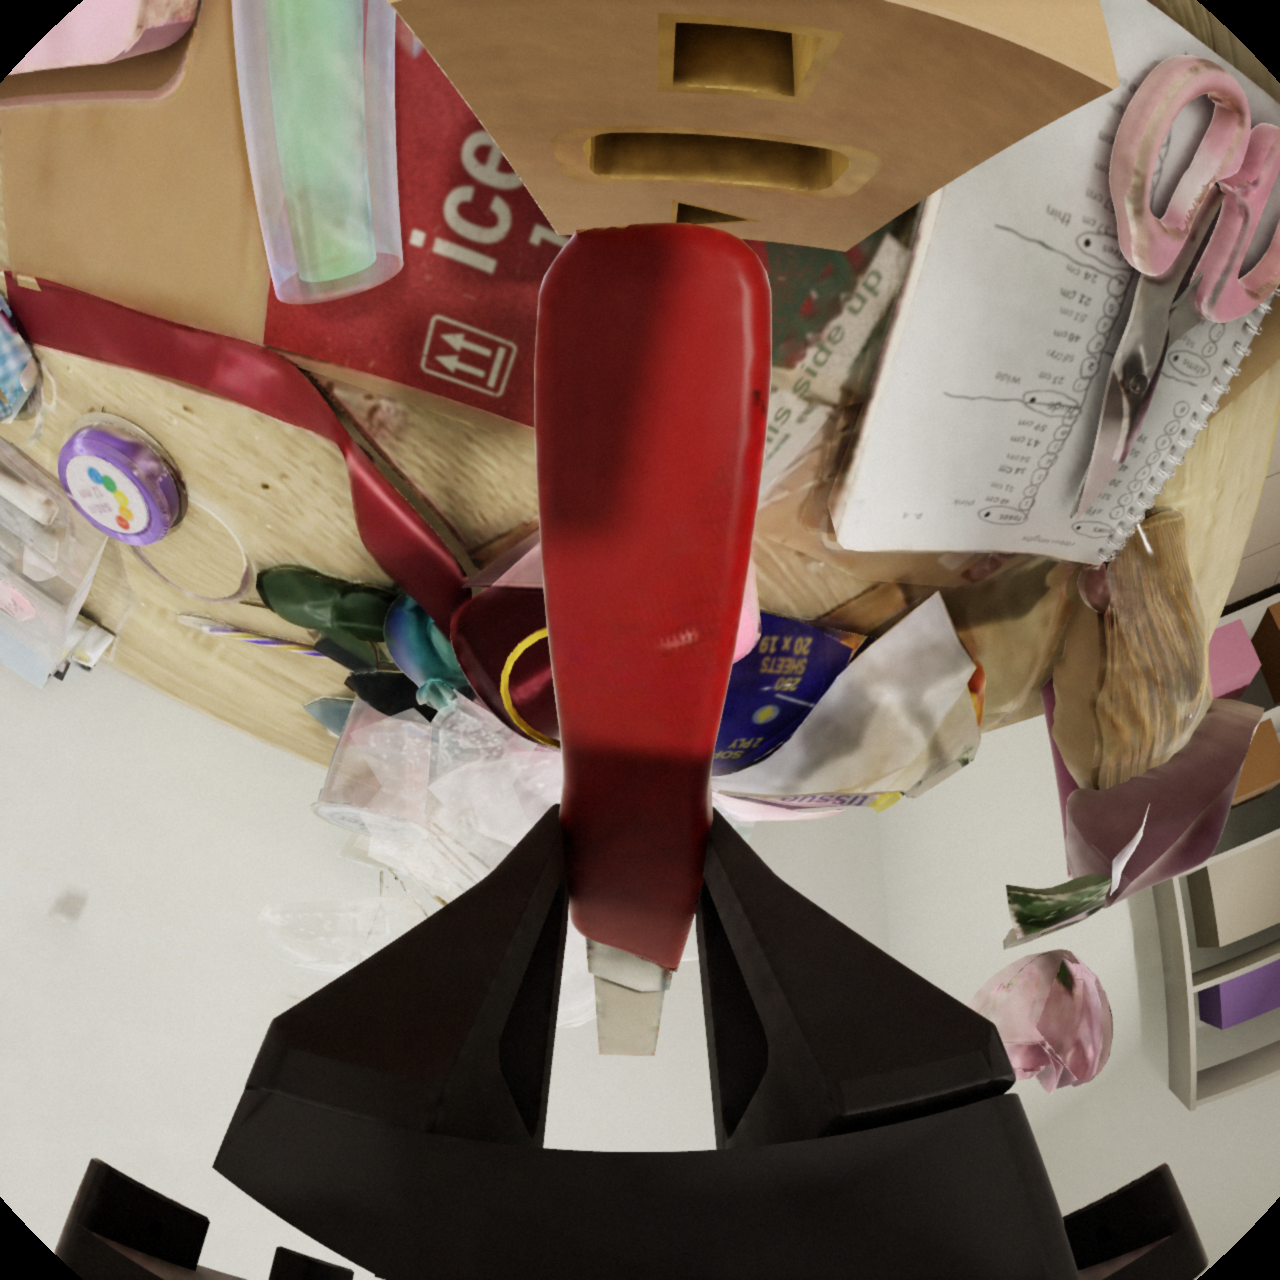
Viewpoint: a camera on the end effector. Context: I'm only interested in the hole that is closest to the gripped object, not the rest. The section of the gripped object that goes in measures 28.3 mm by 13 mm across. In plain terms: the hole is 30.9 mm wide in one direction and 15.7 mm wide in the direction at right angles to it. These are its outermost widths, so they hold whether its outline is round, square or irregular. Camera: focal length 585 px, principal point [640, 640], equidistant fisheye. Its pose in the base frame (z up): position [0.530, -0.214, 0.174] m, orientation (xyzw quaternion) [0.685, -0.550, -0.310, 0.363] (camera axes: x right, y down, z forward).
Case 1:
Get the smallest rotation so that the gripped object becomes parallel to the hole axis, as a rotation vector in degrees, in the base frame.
[-1, 5, 0]

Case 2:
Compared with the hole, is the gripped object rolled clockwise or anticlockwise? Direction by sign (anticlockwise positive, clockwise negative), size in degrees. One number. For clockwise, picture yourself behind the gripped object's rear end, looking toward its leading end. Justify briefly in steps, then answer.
Across its leading end, its midline runs from [580, 229] to [739, 230]
Matched to the hole, that would run from [578, 227] to [738, 232]
So it's rolled about 9° anticlockwise
Answer: 9

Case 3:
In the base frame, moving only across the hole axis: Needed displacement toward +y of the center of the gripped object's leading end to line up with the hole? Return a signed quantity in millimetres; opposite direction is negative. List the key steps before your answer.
Move to the right ≈ 6.7 mm, along [0.22, -0.97, 0.04]
Move further from the camera ≈ 0.3 mm, along [-0.53, -0.16, -0.84]
y: 6.7 × -0.97 + 0.3 × -0.16 = -6.5 mm
Answer: -6.5

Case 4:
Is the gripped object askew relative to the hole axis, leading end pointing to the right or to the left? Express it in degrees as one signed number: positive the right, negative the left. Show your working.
Leading end at [658, 227]
50 mm back along its center line: [644, 604]
If it were straight, that would be at [648, 617]
The difference has a component of 5.3 px to the left
At about 7.35 px/mm, that's 5.3 / 7.35 = 0.7 mm
Its rear end leans asin(0.7 / 50) = 1° that way, so its leading end points to the right
Answer: 1

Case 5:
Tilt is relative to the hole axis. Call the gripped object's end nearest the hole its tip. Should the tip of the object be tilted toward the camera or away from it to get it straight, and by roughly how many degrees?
Away from the camera, 5°

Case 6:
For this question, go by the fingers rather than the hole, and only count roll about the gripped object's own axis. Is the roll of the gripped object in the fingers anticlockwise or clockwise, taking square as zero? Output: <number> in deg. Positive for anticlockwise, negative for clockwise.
11

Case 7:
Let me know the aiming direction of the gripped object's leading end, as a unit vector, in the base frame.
[0.87, 0.16, -0.47]

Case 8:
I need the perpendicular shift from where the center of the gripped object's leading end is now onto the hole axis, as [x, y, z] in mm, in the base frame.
[1.3, -6.6, 0.1]

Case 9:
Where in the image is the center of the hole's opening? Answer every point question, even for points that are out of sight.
[715, 161]

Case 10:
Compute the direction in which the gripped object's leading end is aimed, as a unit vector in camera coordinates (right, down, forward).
[0.03, -0.88, -0.48]

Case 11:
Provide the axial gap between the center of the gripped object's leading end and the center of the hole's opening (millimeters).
9.6 mm

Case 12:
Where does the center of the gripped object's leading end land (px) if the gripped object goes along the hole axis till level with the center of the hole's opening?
[659, 158]

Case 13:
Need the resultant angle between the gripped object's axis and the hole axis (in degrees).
5°
